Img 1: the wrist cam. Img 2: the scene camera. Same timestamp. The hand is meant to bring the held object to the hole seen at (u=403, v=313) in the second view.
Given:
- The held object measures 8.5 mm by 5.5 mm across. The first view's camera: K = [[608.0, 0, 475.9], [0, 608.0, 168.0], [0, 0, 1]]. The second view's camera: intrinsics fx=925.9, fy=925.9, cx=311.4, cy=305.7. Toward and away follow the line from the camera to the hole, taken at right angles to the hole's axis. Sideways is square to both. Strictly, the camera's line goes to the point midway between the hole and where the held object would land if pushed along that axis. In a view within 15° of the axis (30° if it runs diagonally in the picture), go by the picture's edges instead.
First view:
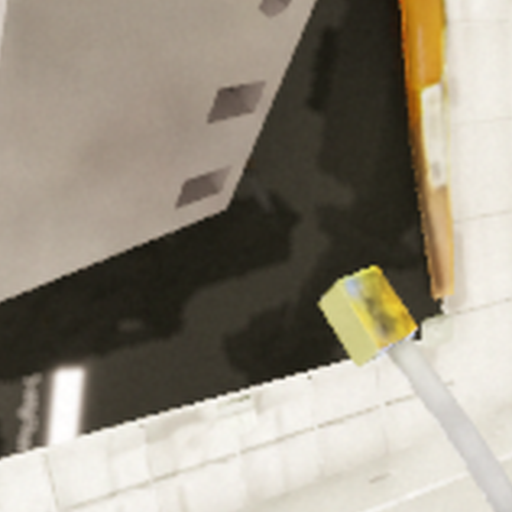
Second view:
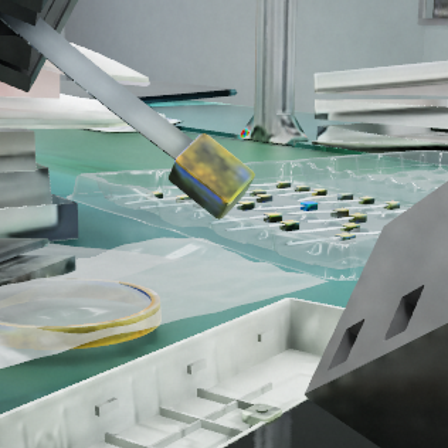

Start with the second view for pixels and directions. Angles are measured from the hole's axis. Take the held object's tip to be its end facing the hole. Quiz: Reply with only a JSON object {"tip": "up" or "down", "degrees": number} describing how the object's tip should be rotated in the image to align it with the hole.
{"tip": "up", "degrees": 2.8}
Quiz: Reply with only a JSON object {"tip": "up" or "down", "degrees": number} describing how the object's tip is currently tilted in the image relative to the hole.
{"tip": "down", "degrees": 2.8}
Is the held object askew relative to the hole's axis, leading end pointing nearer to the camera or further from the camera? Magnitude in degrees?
nearer, 13.5°
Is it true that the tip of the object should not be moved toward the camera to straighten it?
Yes
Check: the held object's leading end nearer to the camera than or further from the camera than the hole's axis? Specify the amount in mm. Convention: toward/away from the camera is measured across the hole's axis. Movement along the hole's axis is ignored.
further, 8.6 mm
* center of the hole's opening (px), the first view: (237, 101)
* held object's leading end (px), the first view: (347, 282)
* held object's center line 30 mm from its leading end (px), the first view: (463, 467)
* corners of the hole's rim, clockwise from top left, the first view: (218, 89), (267, 79), (254, 112), (205, 124)
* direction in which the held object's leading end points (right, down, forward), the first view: [-0.57, -0.78, 0.25]
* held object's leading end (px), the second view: (238, 197)
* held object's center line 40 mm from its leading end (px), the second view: (50, 46)
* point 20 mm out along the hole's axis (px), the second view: (308, 243)
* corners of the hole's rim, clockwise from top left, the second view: (402, 297), (425, 283), (405, 330), (382, 342)
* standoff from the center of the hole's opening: 32.4 mm
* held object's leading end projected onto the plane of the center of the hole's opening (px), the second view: (388, 306)
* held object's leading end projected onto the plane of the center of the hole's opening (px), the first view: (200, 143)
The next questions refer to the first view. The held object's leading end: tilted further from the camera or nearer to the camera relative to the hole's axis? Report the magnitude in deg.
further, 1.1°
